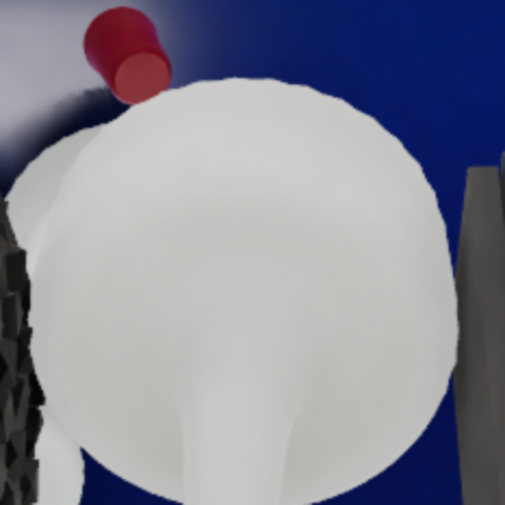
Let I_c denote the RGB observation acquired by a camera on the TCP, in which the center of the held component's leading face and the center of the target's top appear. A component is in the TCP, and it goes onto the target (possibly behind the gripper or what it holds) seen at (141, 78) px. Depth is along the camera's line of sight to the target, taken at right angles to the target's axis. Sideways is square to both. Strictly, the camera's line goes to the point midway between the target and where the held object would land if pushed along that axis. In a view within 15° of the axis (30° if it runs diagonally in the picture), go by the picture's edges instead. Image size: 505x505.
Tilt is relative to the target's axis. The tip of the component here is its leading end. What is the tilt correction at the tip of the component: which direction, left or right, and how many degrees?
Left, 17°
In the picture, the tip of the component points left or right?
right
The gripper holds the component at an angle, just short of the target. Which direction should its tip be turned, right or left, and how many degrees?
Left, 17 degrees
